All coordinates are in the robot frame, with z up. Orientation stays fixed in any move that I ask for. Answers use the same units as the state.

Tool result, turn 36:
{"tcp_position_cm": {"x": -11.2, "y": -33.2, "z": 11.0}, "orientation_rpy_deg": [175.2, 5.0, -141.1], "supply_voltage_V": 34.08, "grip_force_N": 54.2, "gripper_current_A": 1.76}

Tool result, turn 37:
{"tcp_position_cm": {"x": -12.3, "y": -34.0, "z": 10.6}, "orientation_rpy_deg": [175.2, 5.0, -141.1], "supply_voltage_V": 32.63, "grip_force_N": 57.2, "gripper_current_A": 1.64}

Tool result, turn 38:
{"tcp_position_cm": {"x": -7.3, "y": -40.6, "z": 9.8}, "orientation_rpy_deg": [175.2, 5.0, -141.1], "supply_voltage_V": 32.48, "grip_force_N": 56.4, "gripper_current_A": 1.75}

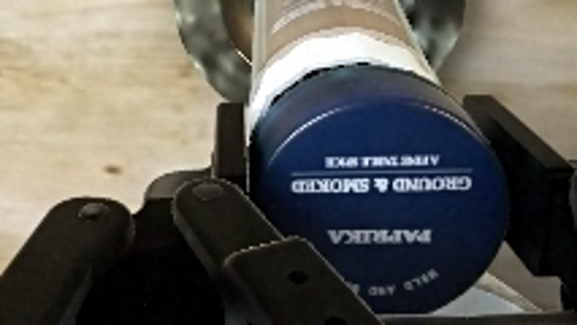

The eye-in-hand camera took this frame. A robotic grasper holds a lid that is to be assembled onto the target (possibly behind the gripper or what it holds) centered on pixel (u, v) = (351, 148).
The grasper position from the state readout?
{"x": -7.3, "y": -40.6, "z": 9.8}
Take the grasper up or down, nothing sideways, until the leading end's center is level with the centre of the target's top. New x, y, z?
{"x": -7.3, "y": -40.6, "z": 9.2}
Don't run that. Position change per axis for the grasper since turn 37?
{"x": 5.0, "y": -6.6, "z": -0.8}
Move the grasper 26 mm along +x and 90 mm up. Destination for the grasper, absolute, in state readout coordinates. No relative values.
{"x": -4.7, "y": -40.6, "z": 18.8}
